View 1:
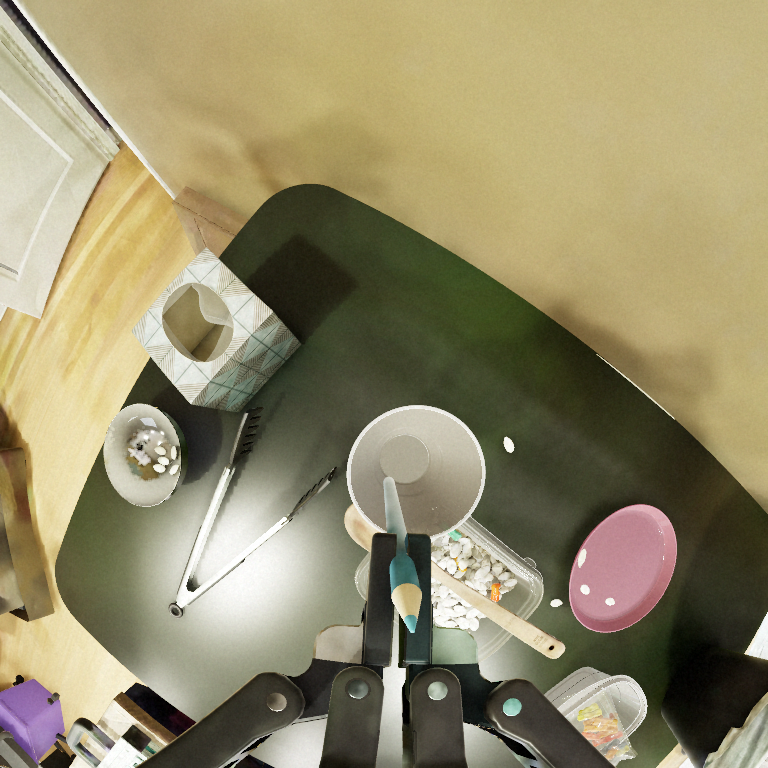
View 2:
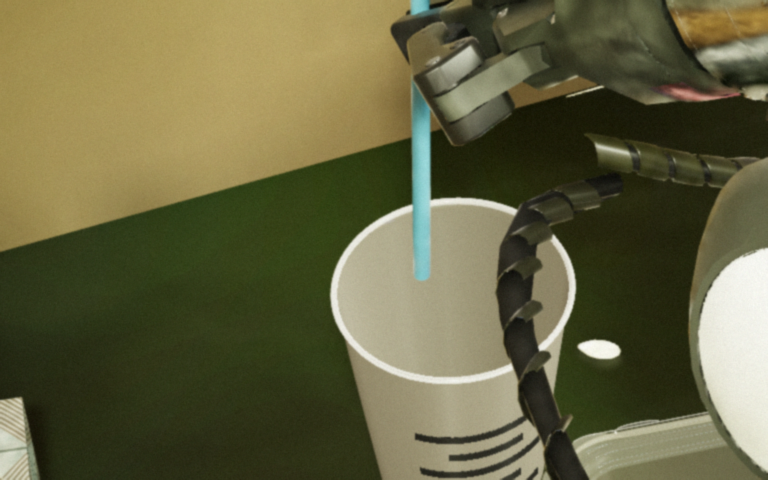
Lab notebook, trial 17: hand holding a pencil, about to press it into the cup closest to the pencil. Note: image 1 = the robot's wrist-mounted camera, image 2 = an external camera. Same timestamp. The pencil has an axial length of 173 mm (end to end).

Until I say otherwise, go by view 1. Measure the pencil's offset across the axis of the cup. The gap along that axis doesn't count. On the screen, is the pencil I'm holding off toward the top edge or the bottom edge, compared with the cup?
bottom
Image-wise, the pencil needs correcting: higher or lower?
Higher
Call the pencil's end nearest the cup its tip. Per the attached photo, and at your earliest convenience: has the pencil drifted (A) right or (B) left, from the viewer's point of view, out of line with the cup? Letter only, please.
B
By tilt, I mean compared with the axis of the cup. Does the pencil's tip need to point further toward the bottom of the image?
Yes
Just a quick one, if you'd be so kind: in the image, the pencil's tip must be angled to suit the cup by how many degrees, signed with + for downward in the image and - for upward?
+3°
